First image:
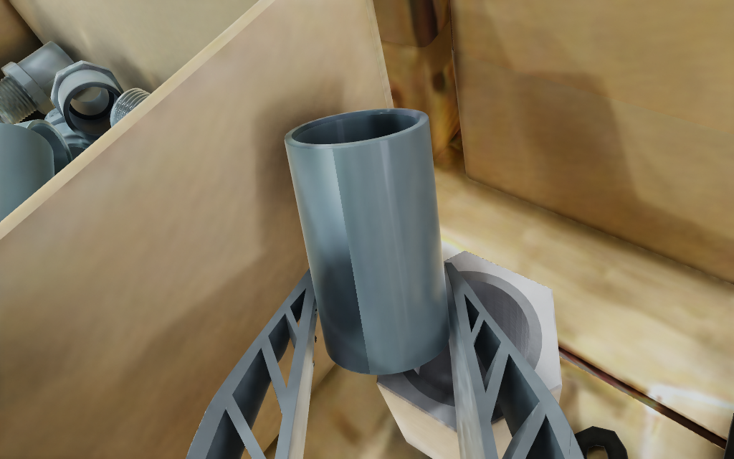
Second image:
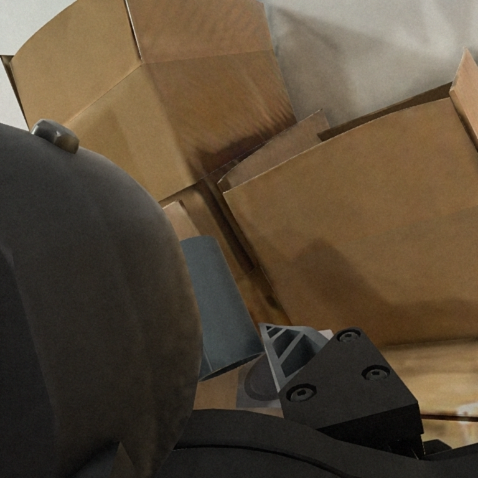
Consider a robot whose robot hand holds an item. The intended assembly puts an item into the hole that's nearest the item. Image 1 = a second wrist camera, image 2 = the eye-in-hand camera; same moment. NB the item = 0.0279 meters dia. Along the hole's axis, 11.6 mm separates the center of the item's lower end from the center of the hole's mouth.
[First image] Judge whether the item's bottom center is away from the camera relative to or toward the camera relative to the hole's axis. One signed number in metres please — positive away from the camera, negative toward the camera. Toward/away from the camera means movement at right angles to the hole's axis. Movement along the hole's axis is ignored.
-0.0010
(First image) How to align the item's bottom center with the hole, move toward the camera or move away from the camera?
away
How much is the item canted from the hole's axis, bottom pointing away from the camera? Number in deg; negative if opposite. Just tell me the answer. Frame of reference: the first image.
-31.1
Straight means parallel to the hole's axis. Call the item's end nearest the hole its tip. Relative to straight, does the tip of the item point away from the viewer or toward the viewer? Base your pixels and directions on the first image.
toward
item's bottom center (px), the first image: [387, 336]
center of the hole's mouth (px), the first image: [465, 334]
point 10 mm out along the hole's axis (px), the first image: [462, 315]
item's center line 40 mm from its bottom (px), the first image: [362, 165]
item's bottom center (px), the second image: [230, 367]
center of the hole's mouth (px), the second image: [285, 366]
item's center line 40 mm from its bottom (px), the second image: [192, 270]
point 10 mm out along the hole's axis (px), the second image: [273, 344]
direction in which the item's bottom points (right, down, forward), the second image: [0.39, 0.85, -0.35]
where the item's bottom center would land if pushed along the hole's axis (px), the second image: [245, 392]
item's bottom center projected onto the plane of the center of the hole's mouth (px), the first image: [395, 356]
